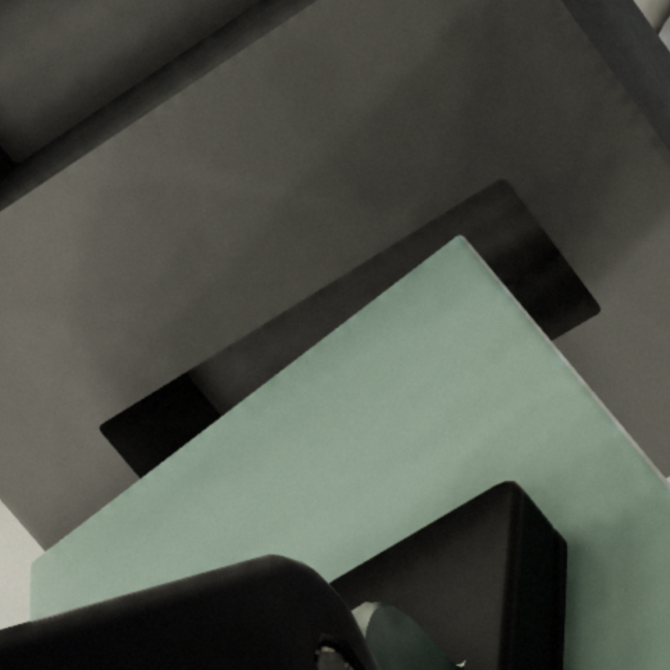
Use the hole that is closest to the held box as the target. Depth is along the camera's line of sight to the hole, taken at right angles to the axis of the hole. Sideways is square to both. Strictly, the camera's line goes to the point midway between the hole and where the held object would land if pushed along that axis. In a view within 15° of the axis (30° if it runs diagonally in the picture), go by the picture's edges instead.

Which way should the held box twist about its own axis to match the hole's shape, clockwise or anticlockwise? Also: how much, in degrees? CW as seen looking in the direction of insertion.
0 degrees
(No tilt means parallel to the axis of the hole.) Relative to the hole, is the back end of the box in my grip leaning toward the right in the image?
Yes
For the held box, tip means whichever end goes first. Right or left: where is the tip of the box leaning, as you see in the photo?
left
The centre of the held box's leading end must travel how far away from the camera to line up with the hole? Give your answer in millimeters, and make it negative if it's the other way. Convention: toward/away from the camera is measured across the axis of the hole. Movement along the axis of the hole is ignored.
-2.3
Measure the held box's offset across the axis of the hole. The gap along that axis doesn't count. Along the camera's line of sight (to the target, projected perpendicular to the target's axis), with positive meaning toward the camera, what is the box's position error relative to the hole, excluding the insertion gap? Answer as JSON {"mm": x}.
{"mm": -2.3}
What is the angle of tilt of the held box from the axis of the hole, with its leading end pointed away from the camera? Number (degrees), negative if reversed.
17
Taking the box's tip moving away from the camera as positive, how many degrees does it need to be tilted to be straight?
-17°
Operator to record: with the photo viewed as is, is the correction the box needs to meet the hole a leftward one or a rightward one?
Rightward
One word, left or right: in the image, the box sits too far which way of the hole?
left
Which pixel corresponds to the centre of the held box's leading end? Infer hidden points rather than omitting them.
(295, 456)
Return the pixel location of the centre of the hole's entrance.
(344, 370)
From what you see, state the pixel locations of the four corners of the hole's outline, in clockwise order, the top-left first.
(96, 427), (503, 176), (603, 310), (198, 547)
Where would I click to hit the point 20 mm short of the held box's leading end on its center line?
(315, 514)
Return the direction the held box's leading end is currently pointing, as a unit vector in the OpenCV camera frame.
[-0.22, -0.17, 0.96]
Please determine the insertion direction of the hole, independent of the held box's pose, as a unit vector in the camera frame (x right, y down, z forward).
[0.09, -0.36, 0.93]
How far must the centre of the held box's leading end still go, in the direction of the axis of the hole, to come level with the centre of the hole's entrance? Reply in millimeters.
19.4 mm
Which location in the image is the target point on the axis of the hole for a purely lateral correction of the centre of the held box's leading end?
(315, 446)
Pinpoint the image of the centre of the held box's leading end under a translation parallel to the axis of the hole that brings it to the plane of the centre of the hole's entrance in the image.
(325, 380)
